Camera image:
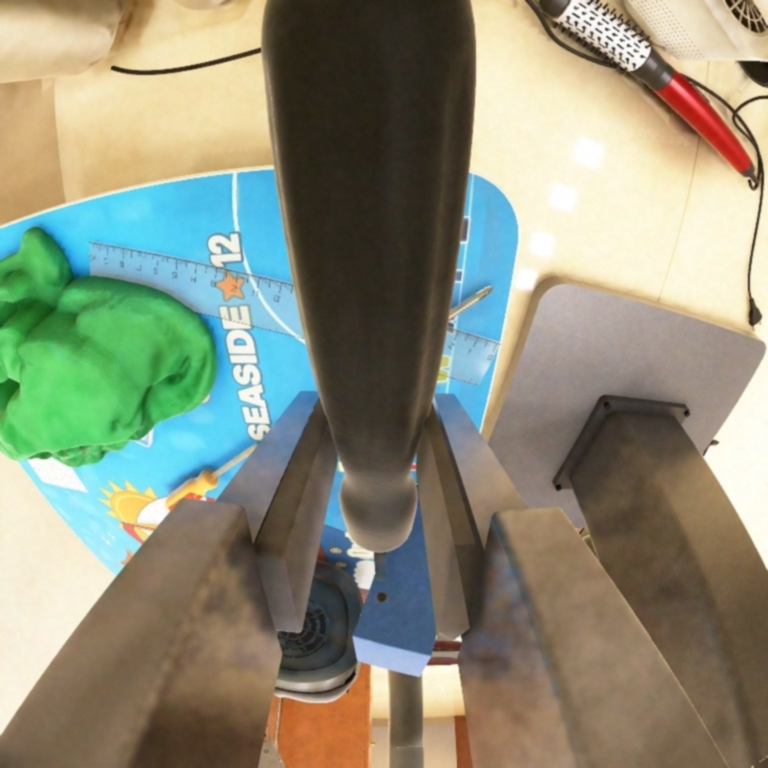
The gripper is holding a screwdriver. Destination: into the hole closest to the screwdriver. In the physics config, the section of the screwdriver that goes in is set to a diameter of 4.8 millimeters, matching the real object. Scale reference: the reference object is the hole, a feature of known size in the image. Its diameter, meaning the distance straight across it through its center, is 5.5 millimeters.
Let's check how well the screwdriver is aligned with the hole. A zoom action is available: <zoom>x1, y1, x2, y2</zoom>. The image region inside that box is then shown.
<zoom>320, 530, 420, 630</zoom>
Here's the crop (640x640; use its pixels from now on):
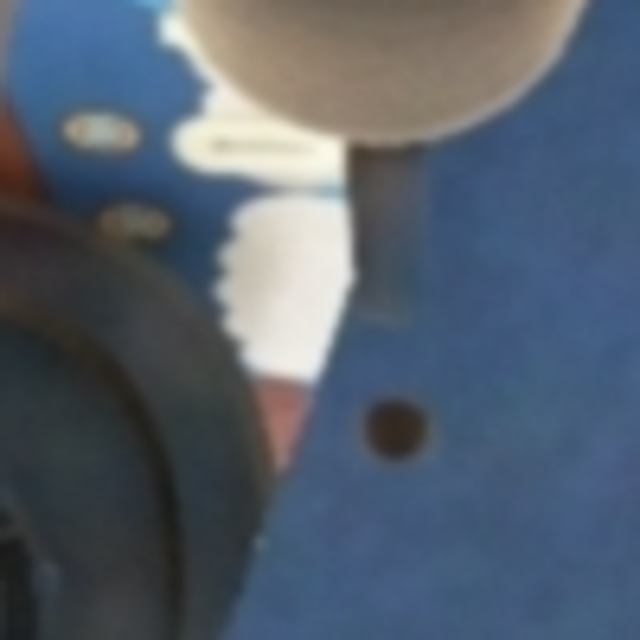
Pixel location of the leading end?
(392, 320)
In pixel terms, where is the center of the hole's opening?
(396, 429)
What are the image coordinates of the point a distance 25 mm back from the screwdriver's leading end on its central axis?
(389, 234)
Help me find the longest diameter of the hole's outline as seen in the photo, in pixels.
69
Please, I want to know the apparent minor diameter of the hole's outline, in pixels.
60
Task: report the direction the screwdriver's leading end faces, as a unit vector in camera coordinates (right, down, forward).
[0.00, 0.66, 0.75]
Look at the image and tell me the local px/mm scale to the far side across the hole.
11.2
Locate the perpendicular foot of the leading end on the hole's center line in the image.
(400, 300)
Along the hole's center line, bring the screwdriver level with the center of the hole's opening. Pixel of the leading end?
(388, 447)
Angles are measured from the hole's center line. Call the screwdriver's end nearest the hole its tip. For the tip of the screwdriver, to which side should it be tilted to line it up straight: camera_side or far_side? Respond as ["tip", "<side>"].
["tip", "camera_side"]
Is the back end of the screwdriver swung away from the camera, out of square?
No
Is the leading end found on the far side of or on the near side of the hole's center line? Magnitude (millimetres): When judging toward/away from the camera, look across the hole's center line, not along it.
1.6 mm to the near side
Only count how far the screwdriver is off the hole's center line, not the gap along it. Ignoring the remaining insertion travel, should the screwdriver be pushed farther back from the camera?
Yes.
